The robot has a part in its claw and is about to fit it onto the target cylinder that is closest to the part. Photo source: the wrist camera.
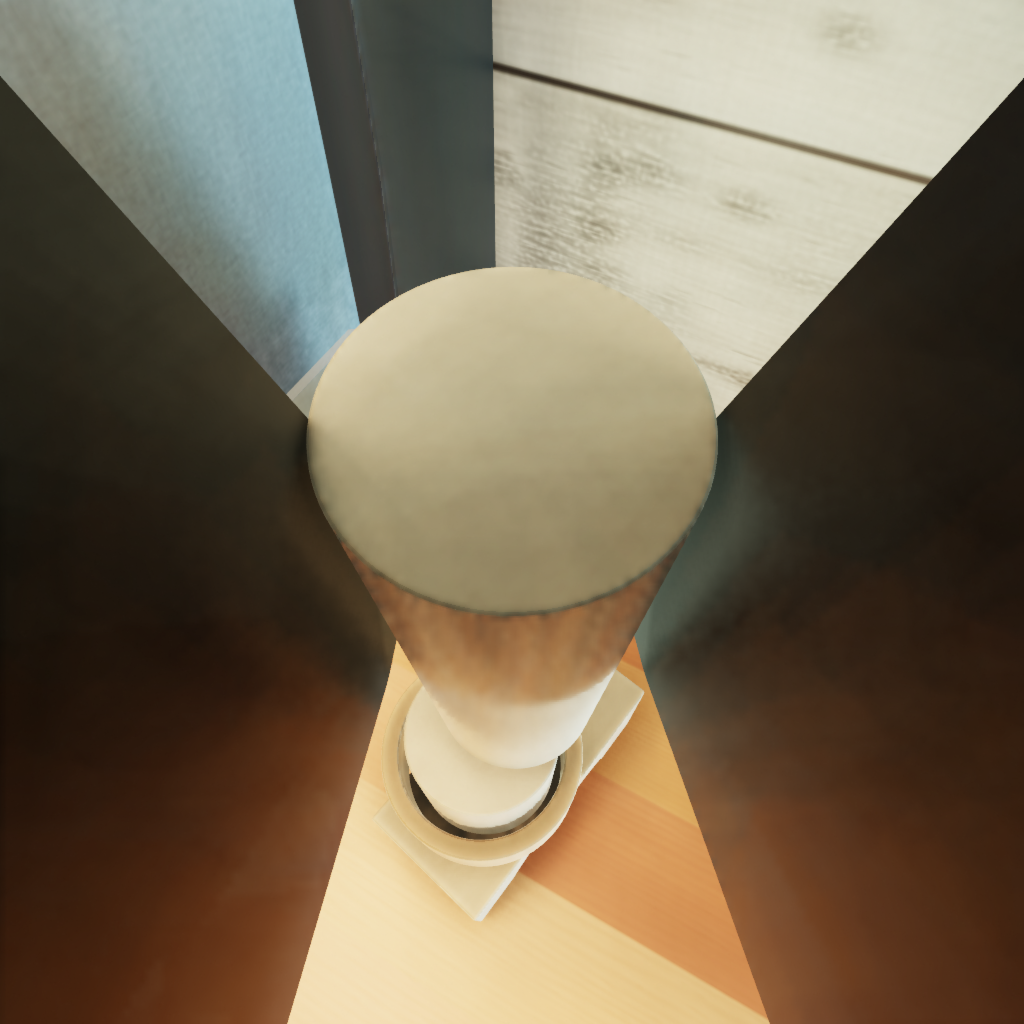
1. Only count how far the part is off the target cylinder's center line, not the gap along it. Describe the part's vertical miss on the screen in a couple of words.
Too far up
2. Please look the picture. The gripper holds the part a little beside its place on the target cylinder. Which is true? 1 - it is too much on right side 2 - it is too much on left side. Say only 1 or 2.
1
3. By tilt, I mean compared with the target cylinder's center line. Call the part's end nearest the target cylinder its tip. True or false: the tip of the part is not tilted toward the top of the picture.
False
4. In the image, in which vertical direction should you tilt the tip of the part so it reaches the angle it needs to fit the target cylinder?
Down
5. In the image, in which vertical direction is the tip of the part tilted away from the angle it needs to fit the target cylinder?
Up
